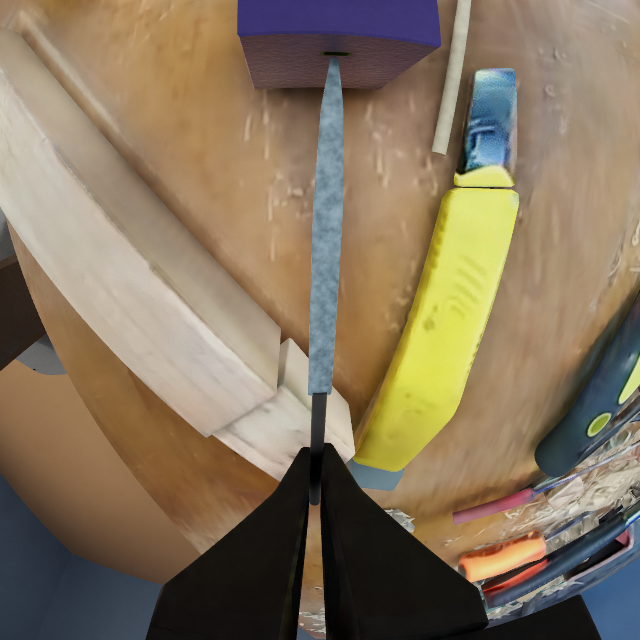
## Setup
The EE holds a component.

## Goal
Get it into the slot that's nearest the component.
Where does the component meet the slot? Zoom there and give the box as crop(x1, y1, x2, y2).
crop(230, 20, 400, 190)
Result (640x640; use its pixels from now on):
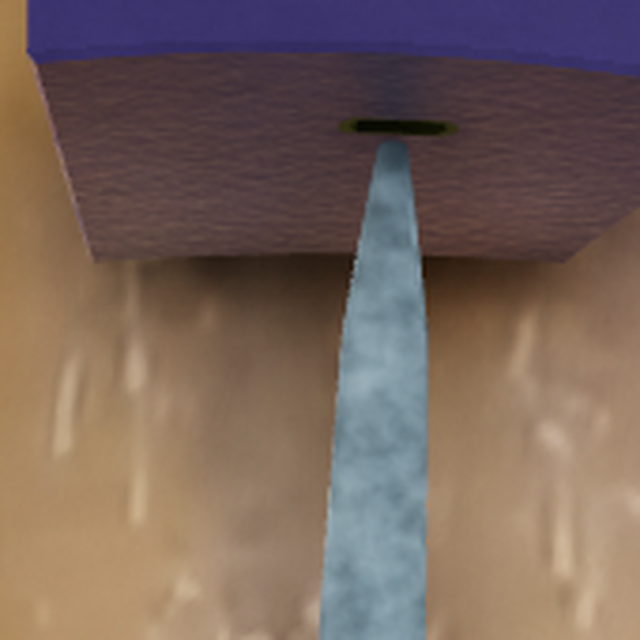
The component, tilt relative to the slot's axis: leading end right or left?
Right
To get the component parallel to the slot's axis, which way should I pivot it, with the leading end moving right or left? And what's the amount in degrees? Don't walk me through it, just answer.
Left, 3 deg
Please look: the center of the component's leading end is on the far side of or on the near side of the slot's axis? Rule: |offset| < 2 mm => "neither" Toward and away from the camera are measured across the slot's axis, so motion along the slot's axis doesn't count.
neither
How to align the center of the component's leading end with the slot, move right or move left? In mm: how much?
0 mm
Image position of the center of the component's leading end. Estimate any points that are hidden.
[392, 145]
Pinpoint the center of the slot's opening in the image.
[398, 127]
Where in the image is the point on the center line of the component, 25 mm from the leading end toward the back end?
[376, 545]
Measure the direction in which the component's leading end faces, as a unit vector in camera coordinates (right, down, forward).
[0.04, -0.90, -0.43]
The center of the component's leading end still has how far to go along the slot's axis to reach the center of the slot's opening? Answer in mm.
1 mm
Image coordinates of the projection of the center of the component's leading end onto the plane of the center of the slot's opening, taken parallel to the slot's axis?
[392, 129]
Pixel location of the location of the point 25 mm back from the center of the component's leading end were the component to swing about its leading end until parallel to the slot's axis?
[403, 545]
